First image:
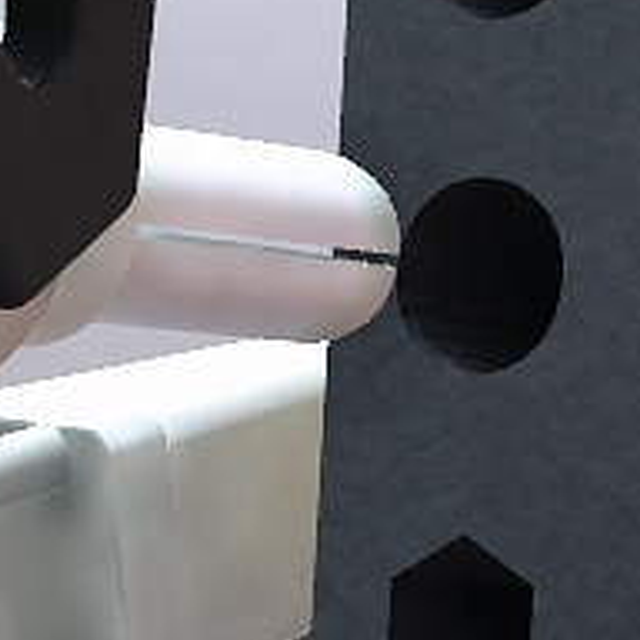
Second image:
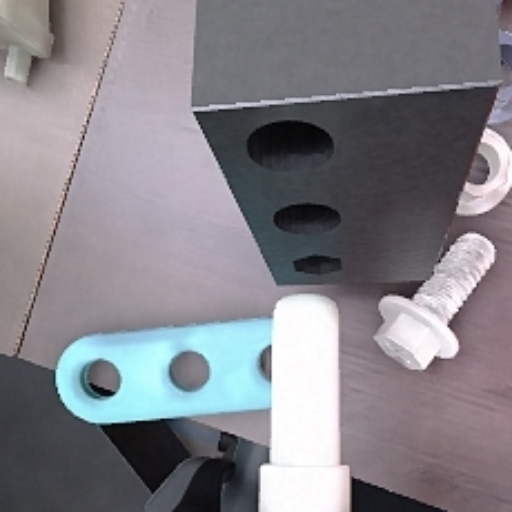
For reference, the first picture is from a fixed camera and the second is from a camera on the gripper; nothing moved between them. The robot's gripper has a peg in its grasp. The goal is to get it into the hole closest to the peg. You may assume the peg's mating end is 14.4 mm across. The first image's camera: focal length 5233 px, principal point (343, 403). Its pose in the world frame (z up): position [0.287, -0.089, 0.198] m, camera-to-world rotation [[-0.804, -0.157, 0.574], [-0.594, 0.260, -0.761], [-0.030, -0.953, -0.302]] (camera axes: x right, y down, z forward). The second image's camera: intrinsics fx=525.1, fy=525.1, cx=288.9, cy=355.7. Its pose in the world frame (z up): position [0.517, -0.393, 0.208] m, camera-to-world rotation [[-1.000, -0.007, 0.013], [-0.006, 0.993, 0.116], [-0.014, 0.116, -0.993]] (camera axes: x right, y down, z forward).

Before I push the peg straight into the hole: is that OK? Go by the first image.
Yes. It's lined up and straight, so slide it straight in.
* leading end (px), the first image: (334, 250)
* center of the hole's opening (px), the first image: (479, 275)
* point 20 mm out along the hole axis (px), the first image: (332, 255)
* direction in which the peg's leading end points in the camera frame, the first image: [0.58, 0.05, 0.81]
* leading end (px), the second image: (306, 301)
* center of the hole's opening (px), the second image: (306, 220)
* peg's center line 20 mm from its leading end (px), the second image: (305, 390)
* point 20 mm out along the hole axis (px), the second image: (306, 303)
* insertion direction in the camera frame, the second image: [0.01, -0.98, 0.21]
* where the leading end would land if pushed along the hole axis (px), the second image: (306, 219)
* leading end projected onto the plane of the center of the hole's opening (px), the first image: (478, 271)
